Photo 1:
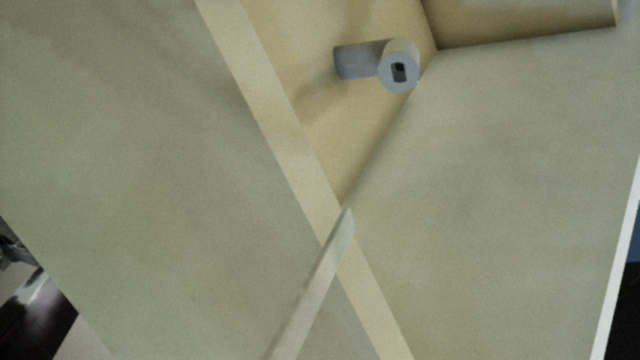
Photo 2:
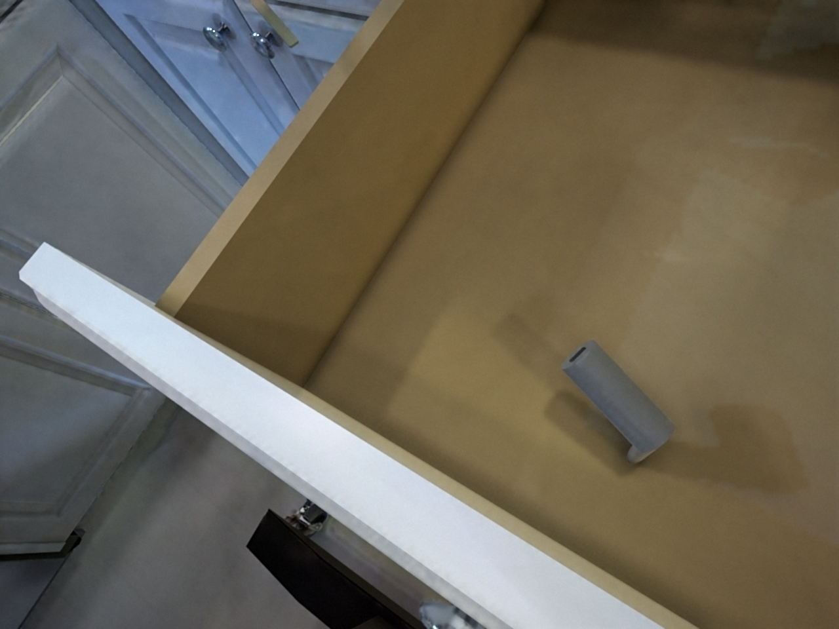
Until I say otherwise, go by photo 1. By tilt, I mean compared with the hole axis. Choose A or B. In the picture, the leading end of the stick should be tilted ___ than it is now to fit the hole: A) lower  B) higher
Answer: B
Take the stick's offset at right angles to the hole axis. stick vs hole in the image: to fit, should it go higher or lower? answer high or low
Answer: low
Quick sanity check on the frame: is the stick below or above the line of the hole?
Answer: Above
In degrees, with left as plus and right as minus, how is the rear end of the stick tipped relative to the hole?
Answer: +5.4°
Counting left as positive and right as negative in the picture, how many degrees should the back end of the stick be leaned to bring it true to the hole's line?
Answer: -5.4°
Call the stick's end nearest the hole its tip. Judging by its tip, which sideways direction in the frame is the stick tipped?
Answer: Right
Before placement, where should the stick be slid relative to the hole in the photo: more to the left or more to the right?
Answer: It should be slid more to the right.
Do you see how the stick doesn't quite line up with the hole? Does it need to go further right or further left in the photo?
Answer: It needs to go further right.
